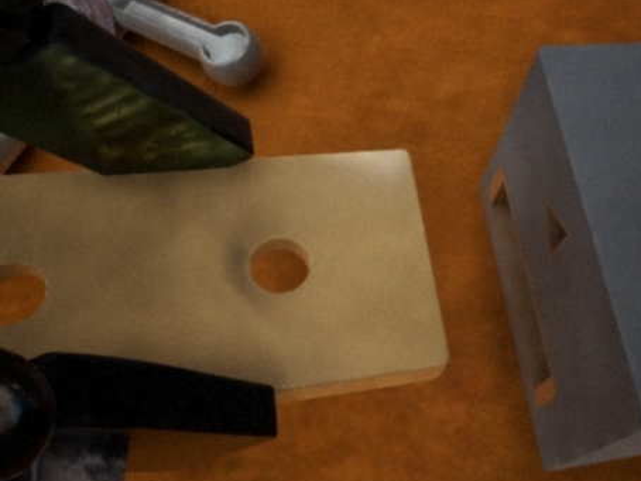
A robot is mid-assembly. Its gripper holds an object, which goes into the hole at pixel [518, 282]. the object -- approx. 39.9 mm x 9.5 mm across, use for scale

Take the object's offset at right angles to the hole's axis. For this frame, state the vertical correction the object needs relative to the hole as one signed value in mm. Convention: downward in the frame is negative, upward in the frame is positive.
-6.1 mm
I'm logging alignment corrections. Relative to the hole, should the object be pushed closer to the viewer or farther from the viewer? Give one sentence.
It should be pushed farther from the viewer.
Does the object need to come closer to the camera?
No.
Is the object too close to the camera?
Yes.
